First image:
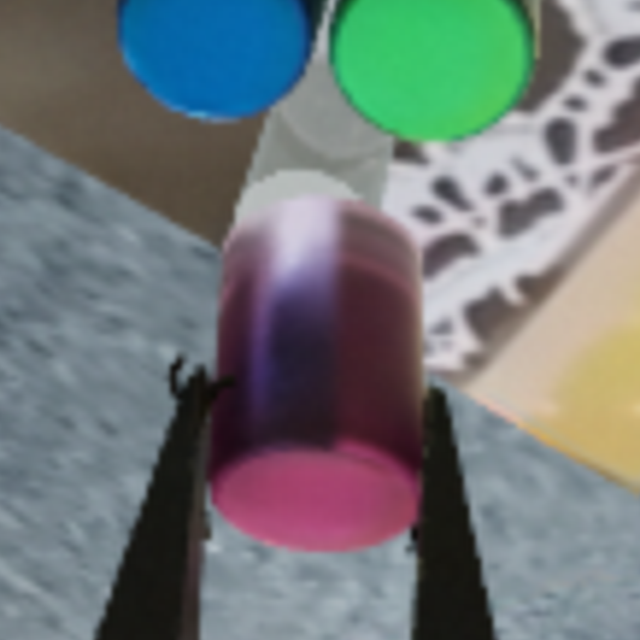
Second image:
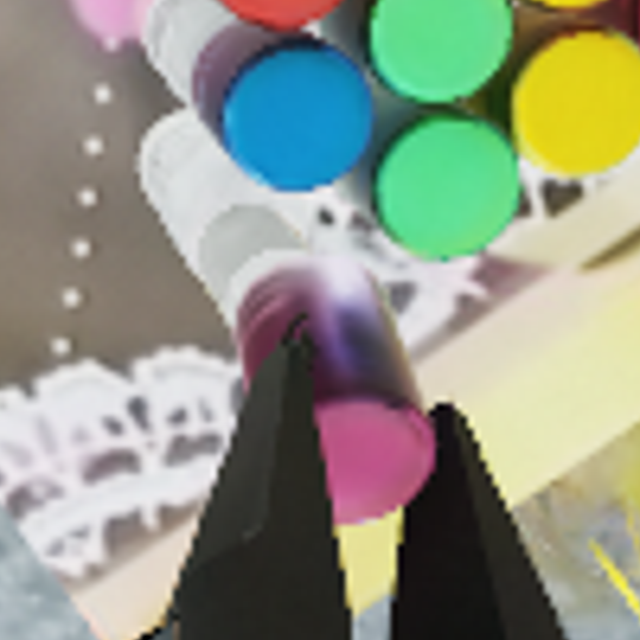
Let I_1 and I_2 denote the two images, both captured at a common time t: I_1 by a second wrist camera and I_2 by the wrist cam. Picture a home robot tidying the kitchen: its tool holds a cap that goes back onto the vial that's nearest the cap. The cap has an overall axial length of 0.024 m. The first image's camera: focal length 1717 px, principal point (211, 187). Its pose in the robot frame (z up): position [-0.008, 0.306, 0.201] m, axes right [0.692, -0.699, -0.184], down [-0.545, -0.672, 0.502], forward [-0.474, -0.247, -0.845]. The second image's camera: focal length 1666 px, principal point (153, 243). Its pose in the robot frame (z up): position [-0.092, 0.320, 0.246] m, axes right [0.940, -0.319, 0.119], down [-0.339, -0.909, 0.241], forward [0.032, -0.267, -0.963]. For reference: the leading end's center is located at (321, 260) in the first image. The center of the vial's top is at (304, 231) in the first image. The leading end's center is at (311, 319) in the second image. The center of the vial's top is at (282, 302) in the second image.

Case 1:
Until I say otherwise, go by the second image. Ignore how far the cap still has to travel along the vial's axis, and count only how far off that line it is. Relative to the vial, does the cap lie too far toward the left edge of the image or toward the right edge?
It lies too far toward the right edge.
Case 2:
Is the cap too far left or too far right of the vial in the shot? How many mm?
Right, 2.2 mm
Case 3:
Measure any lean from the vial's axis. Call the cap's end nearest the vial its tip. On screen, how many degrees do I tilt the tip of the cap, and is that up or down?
19°, down
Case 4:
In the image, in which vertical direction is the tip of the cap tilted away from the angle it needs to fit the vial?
Up
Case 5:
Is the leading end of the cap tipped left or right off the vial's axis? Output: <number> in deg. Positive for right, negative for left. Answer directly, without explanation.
+2
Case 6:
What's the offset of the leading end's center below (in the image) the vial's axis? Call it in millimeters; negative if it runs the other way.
+0.5
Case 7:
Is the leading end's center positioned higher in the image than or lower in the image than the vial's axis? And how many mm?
Lower, 0.5 mm
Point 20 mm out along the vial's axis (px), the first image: (268, 366)
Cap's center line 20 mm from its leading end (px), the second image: (344, 440)
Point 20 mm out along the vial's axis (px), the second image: (322, 358)
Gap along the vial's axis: 5.2 mm
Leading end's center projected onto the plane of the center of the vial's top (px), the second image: (301, 305)
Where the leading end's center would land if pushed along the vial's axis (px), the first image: (329, 228)
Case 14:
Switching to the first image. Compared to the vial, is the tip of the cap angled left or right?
Left.
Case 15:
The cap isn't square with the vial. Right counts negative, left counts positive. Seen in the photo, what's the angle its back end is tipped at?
-10°
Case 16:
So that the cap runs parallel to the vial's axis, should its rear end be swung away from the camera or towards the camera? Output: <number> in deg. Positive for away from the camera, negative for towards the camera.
-17
